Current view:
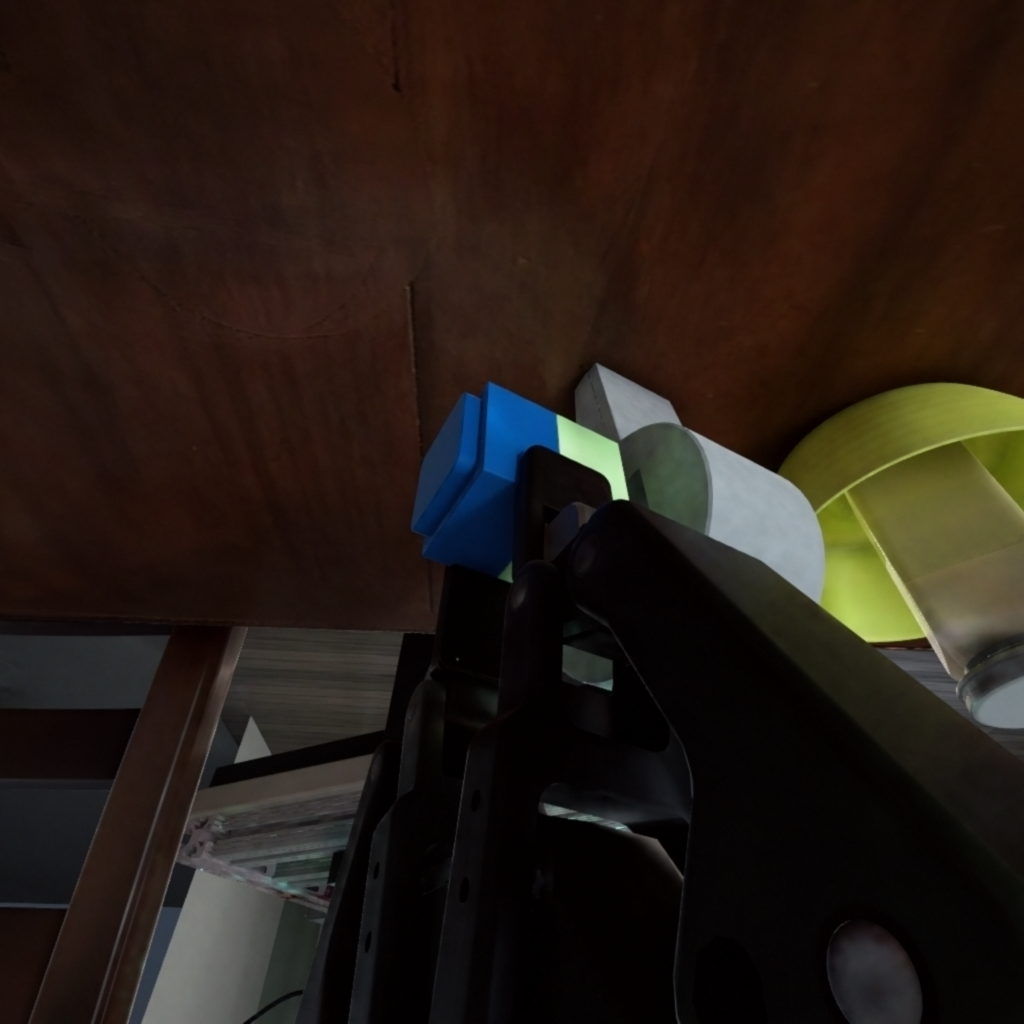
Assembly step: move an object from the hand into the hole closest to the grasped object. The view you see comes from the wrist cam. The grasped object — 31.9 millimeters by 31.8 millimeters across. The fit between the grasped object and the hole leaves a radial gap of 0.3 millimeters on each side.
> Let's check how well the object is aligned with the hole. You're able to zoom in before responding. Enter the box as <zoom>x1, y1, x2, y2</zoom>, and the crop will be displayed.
<zoom>320, 310, 780, 770</zoom>
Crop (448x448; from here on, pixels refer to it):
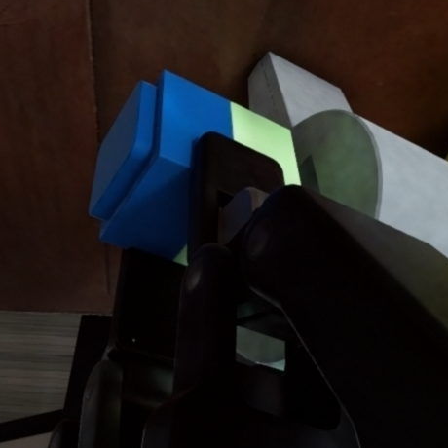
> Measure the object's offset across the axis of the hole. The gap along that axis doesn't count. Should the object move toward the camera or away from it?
away
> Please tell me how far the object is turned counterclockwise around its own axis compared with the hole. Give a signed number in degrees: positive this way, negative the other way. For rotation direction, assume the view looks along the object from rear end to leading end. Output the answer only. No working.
-1
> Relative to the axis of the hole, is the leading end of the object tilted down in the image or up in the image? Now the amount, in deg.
0°
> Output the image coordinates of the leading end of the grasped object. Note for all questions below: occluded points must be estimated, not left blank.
(261, 207)
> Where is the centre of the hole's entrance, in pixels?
(284, 230)
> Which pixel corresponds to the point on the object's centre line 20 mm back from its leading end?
(196, 180)
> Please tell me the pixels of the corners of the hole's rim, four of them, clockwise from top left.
(311, 153), (332, 240), (256, 308), (247, 222)
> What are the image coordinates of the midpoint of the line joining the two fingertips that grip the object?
(199, 195)
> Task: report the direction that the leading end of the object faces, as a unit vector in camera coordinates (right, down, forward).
[0.87, 0.34, 0.35]
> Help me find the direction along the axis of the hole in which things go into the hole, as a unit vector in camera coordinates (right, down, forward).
[0.88, 0.35, 0.33]
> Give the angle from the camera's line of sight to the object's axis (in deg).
62
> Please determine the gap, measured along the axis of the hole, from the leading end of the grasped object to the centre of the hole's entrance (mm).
10.5
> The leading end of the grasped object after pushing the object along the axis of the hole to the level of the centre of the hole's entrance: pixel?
(293, 220)
